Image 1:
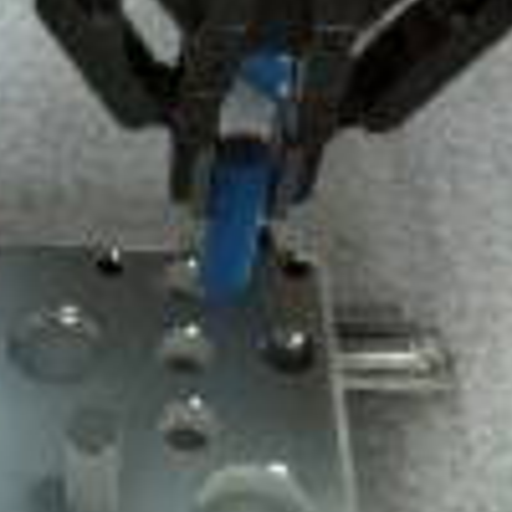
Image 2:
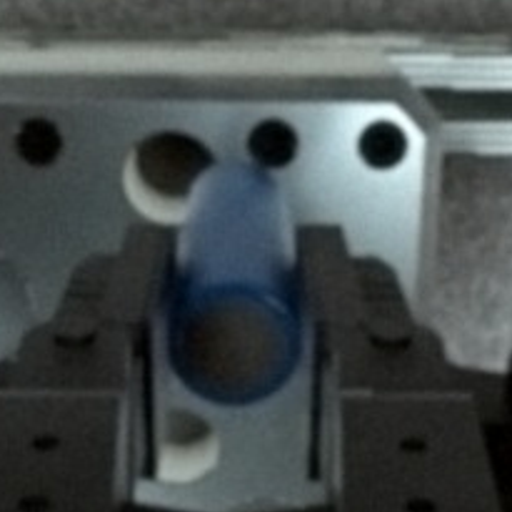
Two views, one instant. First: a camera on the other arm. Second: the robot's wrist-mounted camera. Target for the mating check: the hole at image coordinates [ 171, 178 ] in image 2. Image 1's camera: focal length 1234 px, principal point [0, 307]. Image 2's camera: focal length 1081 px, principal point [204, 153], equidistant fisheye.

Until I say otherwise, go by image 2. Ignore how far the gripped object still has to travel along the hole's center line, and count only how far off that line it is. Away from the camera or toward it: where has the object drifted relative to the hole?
Away from it

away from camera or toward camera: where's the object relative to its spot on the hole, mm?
away from camera, 1.4 mm

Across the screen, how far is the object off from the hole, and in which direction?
13.1 mm to the right

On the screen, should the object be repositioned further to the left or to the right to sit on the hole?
It should be repositioned further to the left.
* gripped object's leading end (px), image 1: [221, 276]
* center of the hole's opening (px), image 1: [182, 282]
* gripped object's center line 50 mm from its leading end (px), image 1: [238, 180]
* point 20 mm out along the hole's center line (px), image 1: [187, 248]
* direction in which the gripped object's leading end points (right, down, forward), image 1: [0.04, 0.60, 0.80]
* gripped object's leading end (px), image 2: [237, 205]
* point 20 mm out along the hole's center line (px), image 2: [163, 210]
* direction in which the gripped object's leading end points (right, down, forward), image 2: [0.04, -0.24, 0.97]
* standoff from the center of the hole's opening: 7.9 mm
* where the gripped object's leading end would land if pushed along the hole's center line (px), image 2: [237, 193]
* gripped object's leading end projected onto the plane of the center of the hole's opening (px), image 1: [219, 289]
